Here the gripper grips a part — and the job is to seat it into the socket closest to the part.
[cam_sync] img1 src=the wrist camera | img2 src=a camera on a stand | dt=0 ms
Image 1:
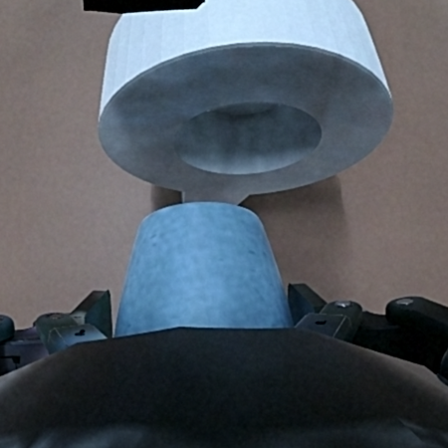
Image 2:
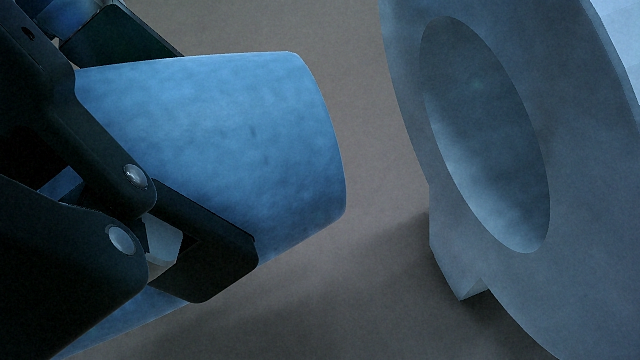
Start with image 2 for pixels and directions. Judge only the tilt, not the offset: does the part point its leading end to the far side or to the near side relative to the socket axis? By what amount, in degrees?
6 degrees to the far side
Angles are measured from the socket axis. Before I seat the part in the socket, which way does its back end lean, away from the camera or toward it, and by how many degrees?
Toward the camera, by 6 degrees.
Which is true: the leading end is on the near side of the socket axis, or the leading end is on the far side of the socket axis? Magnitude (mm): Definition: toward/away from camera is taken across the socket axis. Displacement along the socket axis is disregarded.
15.6 mm to the far side
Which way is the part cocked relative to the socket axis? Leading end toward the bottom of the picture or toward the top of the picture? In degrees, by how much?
4 degrees down
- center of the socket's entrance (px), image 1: (247, 143)
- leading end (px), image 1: (200, 227)
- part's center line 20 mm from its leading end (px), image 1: (202, 271)
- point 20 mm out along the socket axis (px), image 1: (251, 182)
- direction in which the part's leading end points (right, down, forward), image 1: [-0.03, -0.85, 0.52]
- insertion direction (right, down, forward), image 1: [-0.01, -0.91, 0.41]
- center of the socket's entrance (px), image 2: (474, 137)
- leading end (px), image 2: (317, 135)
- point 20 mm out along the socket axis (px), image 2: (410, 162)
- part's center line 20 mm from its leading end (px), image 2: (255, 154)
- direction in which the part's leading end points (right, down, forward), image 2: [0.94, -0.30, 0.18]
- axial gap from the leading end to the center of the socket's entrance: 40.4 mm
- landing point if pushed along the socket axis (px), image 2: (436, 89)
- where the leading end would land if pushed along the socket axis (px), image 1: (198, 145)
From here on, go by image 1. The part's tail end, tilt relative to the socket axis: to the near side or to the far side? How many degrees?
7 degrees to the near side
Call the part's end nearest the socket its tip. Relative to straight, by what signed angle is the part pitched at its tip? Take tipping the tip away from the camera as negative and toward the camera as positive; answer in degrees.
-7°
